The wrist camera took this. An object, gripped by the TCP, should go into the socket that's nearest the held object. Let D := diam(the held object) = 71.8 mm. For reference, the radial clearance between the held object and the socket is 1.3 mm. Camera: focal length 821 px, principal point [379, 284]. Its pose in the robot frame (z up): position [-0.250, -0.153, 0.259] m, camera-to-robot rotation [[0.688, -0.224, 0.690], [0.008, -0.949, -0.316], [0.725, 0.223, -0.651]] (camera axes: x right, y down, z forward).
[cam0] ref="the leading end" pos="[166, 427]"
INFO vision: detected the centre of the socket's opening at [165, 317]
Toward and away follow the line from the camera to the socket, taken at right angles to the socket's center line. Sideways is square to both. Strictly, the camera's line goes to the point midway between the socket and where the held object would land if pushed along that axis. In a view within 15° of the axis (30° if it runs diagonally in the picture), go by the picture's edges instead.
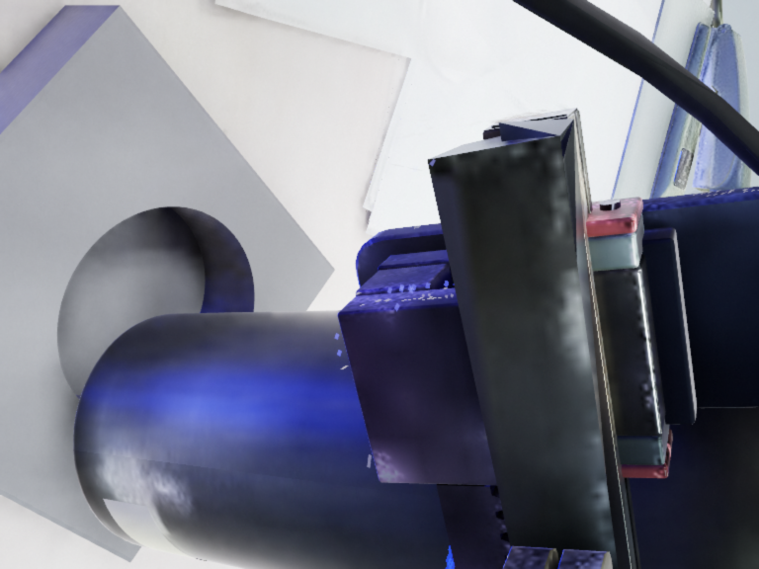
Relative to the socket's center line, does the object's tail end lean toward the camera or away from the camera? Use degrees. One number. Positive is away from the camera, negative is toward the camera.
0

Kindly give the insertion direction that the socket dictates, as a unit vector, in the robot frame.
[0.00, 0.00, -1.00]

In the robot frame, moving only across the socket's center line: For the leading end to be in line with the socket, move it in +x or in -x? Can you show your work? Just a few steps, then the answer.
Move down in the image ≈ -30.4 mm, along [-0.65, -0.76, 0.00]
Move away from the camera ≈ -7.9 mm, along [0.76, -0.65, 0.00]
x: -30.4 × -0.65 + -7.9 × 0.76 = 13.8 mm
Answer: +x

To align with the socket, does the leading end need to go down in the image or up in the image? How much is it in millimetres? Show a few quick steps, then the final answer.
Leading end at [166, 427], socket at [165, 317]
Gap along the axis ≈ 18.8 mm
Pushed straight in, it lands at [135, 408]
Its miss has a component of 94.2 px down in the image
Scale that way ≈ 3.1 px/mm
Offset = 94.2 / 3.1 = 30.4 mm
Answer: Up, 30.4 mm

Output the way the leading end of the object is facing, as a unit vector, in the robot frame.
[-0.19, -0.22, -0.96]

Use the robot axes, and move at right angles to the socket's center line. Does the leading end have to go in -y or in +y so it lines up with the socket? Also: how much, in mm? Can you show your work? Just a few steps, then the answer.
Move down in the image ≈ -30.4 mm, along [-0.65, -0.76, 0.00]
Move away from the camera ≈ -7.9 mm, along [0.76, -0.65, 0.00]
y: -30.4 × -0.76 + -7.9 × -0.65 = 28.2 mm
Answer: +y, 28.2 mm

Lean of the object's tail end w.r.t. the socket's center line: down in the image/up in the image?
Up

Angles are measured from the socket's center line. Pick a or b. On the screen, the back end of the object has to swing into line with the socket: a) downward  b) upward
a

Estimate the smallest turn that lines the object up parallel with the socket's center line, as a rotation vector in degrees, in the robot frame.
[13, -11, 0]
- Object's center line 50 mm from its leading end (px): [287, 438]
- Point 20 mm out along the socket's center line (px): [200, 333]
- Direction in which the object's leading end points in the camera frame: [-0.82, 0.03, 0.56]
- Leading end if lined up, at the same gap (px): [198, 332]
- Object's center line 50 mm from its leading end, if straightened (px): [267, 488]
